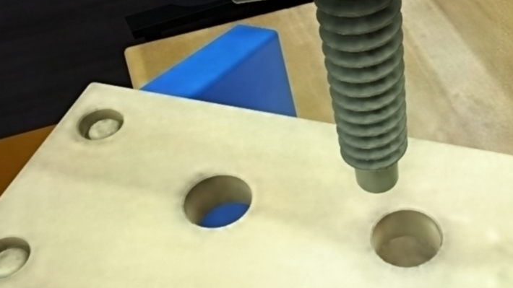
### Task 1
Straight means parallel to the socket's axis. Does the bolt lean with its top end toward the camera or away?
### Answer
away

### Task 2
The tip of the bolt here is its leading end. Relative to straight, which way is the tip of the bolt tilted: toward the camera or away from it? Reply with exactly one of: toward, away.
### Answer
toward

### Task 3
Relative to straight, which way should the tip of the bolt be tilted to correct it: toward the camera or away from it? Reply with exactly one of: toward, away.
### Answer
away

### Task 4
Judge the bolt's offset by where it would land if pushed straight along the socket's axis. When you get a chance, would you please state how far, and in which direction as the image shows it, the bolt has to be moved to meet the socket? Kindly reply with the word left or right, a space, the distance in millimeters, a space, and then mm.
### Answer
right 4.7 mm

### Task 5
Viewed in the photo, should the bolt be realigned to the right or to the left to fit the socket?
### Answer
Right

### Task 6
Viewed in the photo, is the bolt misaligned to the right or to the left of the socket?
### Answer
Left
